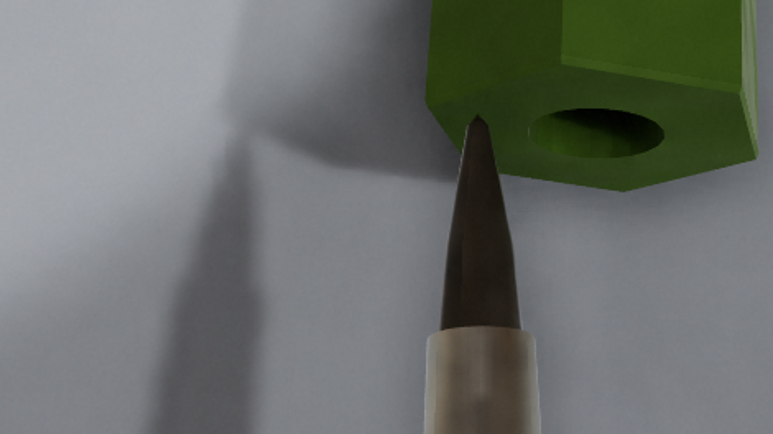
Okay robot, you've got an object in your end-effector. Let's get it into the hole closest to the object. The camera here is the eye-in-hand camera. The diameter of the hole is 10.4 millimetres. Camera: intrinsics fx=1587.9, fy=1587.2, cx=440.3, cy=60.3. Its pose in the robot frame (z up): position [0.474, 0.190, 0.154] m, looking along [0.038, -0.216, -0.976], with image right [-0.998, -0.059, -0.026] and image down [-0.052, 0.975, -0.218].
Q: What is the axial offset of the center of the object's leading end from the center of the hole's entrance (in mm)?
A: 1.2
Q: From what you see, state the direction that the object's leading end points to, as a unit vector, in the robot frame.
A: [0.07, -0.98, -0.19]
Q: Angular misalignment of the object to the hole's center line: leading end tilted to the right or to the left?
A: left
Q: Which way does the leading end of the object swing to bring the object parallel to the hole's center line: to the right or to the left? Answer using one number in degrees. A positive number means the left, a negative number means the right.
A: -4
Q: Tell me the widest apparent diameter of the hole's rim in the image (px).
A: 136
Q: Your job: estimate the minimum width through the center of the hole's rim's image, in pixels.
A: 50
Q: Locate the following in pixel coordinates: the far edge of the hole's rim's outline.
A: [592, 158]
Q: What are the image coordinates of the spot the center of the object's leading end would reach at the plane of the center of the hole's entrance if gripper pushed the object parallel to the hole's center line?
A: [478, 98]
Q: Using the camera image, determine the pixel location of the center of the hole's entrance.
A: [595, 134]
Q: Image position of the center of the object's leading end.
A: [477, 113]
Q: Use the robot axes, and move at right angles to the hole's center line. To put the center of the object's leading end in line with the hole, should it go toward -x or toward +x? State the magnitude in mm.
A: 9.1 mm -x
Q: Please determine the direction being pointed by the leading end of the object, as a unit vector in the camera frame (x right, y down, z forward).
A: [0.00, -0.92, 0.39]
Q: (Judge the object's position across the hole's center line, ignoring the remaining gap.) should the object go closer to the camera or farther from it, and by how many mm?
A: farther from the camera, 6.1 mm
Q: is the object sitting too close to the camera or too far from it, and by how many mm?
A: too close to the camera, 6.1 mm
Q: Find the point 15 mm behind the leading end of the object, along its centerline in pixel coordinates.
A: [480, 313]
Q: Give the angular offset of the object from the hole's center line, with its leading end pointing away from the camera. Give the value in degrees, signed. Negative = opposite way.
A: -1
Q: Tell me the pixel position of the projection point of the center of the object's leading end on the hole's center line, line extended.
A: [595, 148]
